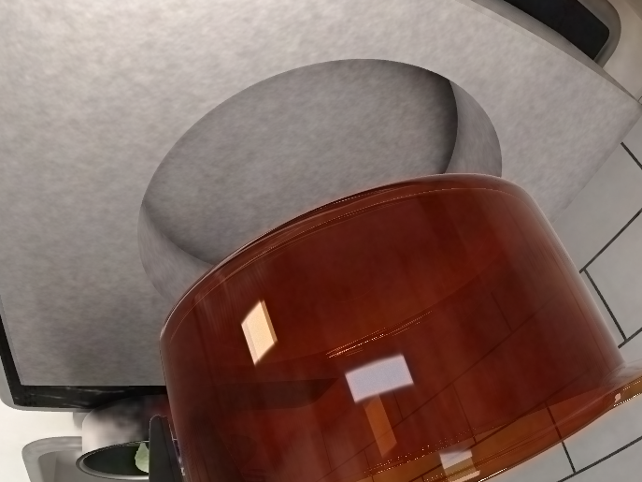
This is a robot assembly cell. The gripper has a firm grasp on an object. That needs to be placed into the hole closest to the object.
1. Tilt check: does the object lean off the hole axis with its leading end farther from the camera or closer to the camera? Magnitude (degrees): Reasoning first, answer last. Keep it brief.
If it were straight, the object would be seen about 58° from end-on
It's seen about 72° from end-on
Its tail end leans 72 - 58 = 14° farther from the camera, so its leading end points closer to the camera
Final answer: Closer, 14°
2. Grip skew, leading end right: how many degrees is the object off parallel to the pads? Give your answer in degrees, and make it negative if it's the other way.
-1
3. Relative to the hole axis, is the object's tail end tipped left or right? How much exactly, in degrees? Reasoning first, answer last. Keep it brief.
Leading end at [352, 289]
30 mm back along its center line: [406, 429]
If it were straight, that would be at [400, 425]
The difference has a component of 4.0 px right
At about 5.47 px/mm, that's 4.0 / 5.47 = 0.7 mm
Its tail end leans asin(0.7 / 30) = 1° that way, so its leading end points left
Final answer: Right, 1°
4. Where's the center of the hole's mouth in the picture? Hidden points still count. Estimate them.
[332, 233]
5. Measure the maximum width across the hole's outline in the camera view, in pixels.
376 px
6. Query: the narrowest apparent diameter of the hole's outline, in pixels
257 px
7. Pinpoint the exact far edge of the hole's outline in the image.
[364, 318]
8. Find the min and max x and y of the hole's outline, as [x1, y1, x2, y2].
[137, 58, 501, 335]
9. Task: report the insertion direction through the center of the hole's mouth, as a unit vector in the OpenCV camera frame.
[-0.21, -0.79, 0.57]
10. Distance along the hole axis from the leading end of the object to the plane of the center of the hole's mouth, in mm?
15.8 mm
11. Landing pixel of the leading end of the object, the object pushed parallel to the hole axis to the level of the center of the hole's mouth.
[331, 233]
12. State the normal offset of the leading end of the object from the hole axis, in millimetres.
0.3 mm
